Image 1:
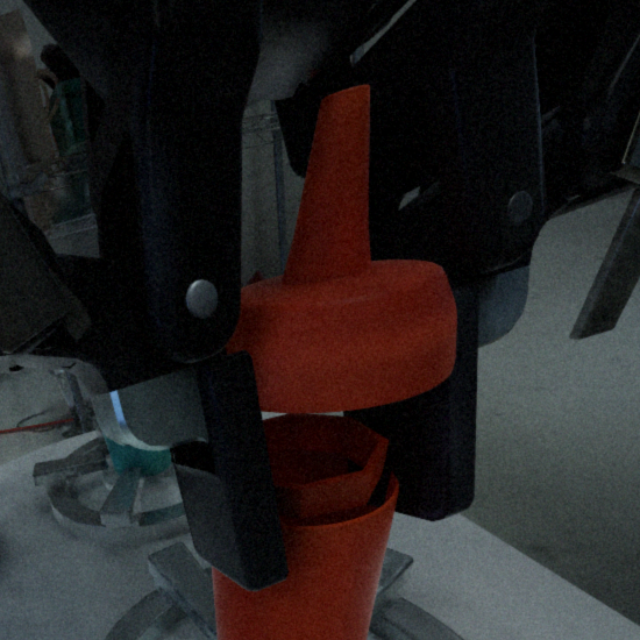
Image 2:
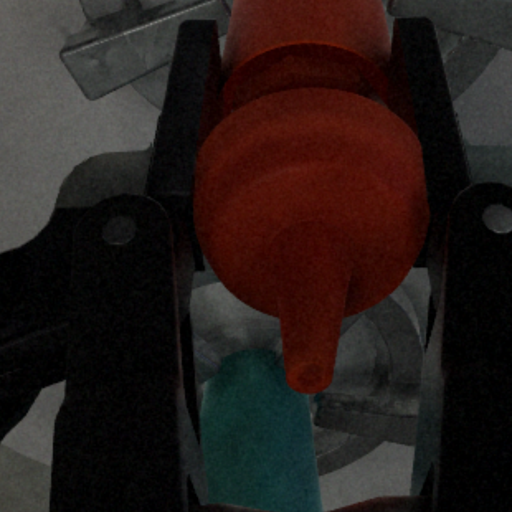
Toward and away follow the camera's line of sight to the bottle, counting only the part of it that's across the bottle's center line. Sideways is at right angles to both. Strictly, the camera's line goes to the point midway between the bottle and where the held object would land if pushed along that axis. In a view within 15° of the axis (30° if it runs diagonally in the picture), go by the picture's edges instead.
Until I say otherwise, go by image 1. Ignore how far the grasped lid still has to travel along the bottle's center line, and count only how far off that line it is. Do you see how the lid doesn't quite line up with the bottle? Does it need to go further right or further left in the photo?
It needs to go further left.
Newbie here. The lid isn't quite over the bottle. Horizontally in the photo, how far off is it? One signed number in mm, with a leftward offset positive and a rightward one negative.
-2 mm
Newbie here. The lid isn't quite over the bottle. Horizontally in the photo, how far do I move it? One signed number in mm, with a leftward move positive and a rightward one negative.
+2 mm
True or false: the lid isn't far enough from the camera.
True
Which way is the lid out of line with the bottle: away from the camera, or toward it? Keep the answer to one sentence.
It is out of line toward the camera.
